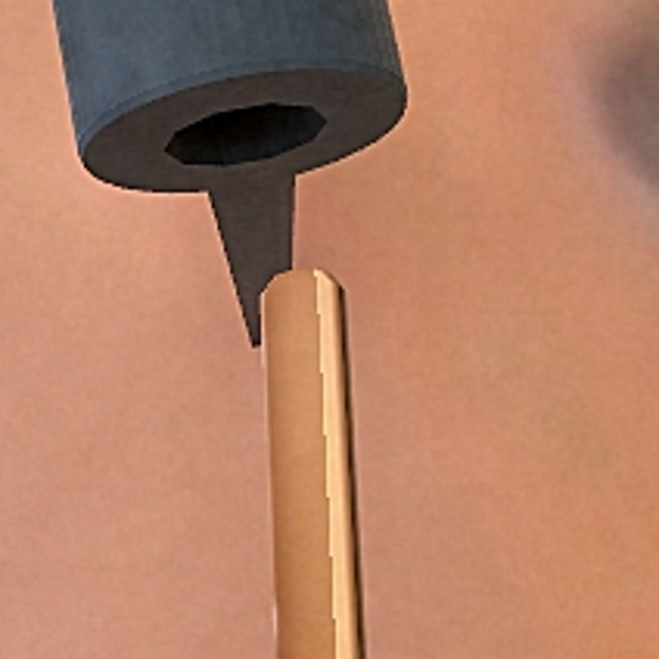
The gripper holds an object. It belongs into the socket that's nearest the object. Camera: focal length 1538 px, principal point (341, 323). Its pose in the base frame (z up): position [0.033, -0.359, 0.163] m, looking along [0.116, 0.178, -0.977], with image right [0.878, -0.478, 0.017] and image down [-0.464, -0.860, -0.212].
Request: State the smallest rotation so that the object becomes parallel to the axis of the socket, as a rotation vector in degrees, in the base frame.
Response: [6, -2, 8]
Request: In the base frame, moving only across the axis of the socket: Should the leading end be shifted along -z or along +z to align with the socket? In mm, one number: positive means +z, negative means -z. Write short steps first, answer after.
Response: Move right ≈ -1.8 mm, along [0.95, -0.30, 0.03]
Move farther from the camera ≈ -6.9 mm, along [0.03, -0.01, -1.00]
z: -1.8 × 0.03 + -6.9 × -1.0 = 6.8 mm
Final answer: 6.8
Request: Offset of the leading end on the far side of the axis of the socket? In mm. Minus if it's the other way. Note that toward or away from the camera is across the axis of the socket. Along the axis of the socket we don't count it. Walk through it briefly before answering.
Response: Leading end at (302, 281), socket at (246, 136)
Gap along the axis ≈ 8.3 mm
Pushed straight in, it lands at (279, 164)
Its miss has a component of 33.5 px farther from the camera
Scale that way ≈ 4.89 px/mm
Offset = 33.5 / 4.89 = 6.9 mm
Final answer: 6.9
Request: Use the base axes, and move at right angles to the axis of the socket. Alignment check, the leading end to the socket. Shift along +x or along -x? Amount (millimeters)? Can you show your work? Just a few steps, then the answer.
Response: Move right ≈ -1.8 mm, along [0.95, -0.30, 0.03]
Move farther from the camera ≈ -6.9 mm, along [0.03, -0.01, -1.00]
x: -1.8 × 0.95 + -6.9 × 0.03 = -1.9 mm
Final answer: -x, 1.9 mm
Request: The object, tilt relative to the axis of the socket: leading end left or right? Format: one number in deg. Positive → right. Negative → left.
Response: 8
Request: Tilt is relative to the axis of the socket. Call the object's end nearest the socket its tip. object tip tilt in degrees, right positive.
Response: 8
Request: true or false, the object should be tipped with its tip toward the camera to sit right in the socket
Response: true
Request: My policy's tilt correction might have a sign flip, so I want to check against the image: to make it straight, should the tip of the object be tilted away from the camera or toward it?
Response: The tip should be tilted toward the camera.
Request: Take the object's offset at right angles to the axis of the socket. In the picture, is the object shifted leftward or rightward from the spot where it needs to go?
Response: It's shifted rightward.
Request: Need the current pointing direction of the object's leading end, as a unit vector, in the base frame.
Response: [0.43, 0.90, -0.11]
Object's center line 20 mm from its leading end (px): (317, 579)
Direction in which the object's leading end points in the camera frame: [-0.05, -0.95, 0.32]
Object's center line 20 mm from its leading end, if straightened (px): (361, 577)
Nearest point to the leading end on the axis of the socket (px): (270, 261)
